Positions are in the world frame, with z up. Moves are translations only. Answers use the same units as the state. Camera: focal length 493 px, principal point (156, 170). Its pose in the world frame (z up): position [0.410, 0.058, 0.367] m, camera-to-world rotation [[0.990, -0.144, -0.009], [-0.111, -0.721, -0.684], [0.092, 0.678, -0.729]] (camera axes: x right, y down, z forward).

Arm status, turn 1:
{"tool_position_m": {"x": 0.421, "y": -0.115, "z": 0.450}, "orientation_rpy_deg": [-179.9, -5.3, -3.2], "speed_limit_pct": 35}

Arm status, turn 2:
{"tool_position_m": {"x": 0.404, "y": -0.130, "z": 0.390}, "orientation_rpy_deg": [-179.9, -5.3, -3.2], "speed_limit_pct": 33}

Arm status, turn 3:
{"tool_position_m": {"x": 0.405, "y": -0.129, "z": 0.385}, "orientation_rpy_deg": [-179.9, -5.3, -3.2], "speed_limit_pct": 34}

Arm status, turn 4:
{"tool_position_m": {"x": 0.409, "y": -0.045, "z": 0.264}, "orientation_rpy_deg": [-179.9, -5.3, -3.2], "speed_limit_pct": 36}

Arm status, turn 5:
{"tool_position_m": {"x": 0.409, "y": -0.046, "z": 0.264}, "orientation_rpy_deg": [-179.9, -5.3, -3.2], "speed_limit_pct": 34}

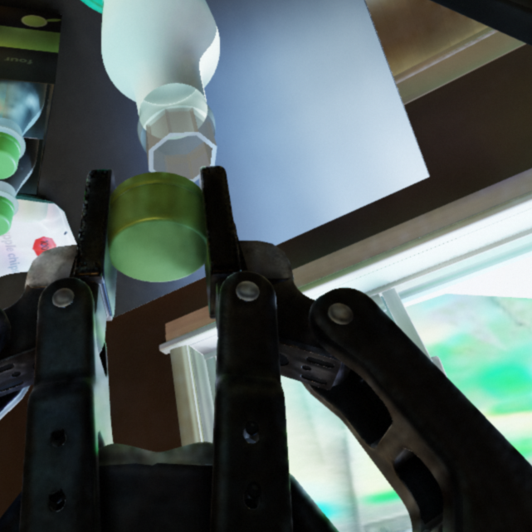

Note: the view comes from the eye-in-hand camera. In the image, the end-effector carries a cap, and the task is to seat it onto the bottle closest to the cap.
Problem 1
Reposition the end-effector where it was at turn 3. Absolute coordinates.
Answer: {"x": 0.405, "y": -0.129, "z": 0.385}
